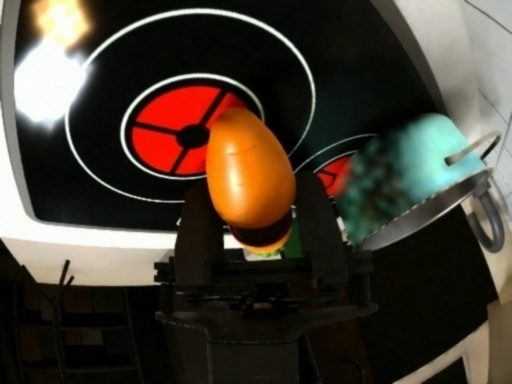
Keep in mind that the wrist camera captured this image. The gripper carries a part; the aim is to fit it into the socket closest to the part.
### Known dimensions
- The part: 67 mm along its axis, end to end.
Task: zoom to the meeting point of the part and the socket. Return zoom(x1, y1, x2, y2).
zoom(180, 70, 420, 310)
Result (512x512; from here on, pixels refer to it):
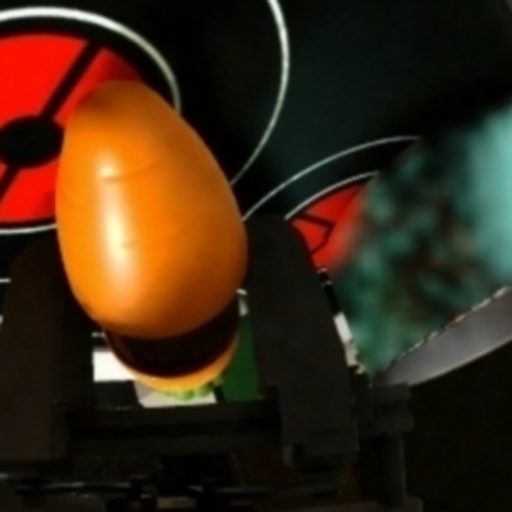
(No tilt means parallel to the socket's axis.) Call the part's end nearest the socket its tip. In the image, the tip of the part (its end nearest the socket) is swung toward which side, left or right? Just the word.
left
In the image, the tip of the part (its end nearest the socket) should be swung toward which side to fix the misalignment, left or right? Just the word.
right
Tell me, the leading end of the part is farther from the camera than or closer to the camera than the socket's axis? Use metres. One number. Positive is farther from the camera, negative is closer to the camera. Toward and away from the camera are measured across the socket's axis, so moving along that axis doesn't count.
-0.0023
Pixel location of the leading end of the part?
[172, 302]
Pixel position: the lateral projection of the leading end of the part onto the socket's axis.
[163, 296]
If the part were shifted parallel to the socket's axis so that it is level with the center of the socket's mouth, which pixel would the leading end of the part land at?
[177, 316]
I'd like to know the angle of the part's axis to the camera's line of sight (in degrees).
27
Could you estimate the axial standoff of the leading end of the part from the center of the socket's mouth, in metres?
0.0099
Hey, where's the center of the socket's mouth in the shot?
[169, 311]
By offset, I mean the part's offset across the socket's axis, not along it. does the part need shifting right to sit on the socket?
no
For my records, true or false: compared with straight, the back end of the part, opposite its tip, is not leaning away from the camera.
False
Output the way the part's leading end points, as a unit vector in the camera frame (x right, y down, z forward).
[0.15, 0.51, 0.85]
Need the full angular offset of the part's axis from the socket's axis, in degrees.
3
